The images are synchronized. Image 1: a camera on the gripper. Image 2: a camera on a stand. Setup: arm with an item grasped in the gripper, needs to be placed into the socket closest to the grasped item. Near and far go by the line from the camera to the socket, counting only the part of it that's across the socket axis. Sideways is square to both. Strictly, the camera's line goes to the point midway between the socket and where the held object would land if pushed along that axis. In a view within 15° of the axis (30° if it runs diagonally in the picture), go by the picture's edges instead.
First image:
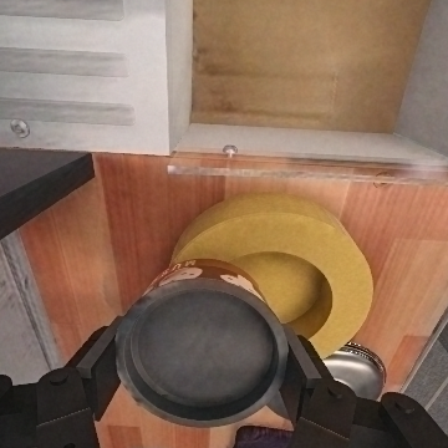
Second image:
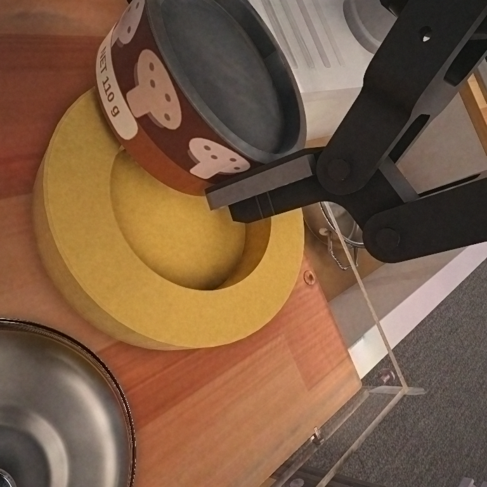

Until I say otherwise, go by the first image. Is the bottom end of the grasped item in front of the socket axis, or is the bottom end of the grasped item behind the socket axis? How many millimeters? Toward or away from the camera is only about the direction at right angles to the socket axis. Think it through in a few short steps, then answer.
The first image: leading end at [204, 318], socket at [265, 307]
The second image: leading end at [176, 113], socket at [200, 200]
Let g be the gap along the axis, d the offset away from the first image's camera, and s the offset to the right in the first image
s ≈ -29.7 mm
In the first image it looks 1.9 mm out along the axis: 0.67 g + 0.73 d + 0.1 s = 1.9
In the second image it looks 10.5 mm out along the axis: 0.59 g - 0.8 d - 0.13 s = 10.5
Solving: g = 9.0 mm, d = -1.6 mm
So: In front, 1.6 mm
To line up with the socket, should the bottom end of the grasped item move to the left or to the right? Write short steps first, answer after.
Leading end at [204, 318], socket at [265, 307]
Gap along the axis ≈ 9.1 mm
Pushed straight in, it lands at [206, 305]
Its miss has a component of 59.1 px to the left
Scale that way ≈ 1.99 px/mm
Offset = 59.1 / 1.99 = 29.7 mm
So: Right
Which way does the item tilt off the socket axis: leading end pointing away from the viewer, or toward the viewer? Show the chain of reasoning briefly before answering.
Leading end at [204, 318]
30 mm back along its center line: [200, 358]
If it were straight, that would be at [199, 372]
The difference has a component of 12.1 px toward the viewer
At about 1.7 px/mm, that's 12.1 / 1.7 = 7.1 mm
Its rear end leans asin(7.1 / 30) = 14° that way, so its leading end points away from the viewer
So: Away
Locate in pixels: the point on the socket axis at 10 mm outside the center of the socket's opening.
[267, 321]
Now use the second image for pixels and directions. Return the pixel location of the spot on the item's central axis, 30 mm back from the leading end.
[240, 63]
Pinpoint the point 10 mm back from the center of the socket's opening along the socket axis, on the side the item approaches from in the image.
[214, 191]
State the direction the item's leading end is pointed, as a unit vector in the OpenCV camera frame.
[-0.73, 0.30, 0.61]
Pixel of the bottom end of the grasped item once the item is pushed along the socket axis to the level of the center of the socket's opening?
[166, 126]
